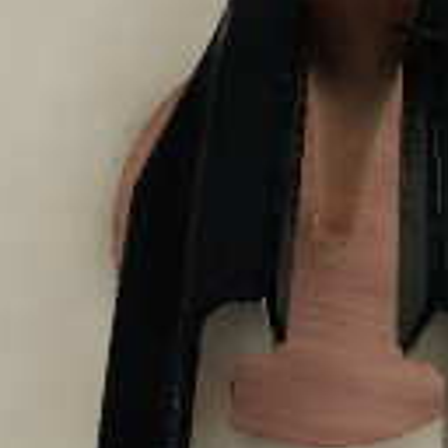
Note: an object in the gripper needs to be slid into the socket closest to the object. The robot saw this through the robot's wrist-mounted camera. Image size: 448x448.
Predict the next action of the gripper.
Swing the object's back end 6° to the right and 3° toward the top of the picture, pivoting on its lower end. Then slide it straight in.
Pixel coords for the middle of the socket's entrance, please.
(331, 228)
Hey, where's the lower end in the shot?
(338, 216)
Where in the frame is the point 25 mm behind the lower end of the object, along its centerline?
(339, 202)
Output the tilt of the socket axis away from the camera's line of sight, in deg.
12°
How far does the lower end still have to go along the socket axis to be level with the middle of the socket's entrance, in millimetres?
Unclear when looking along the axis: roughly 9 to 35 mm. A side view would help.
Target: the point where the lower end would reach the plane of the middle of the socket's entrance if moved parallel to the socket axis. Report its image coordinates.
(330, 229)
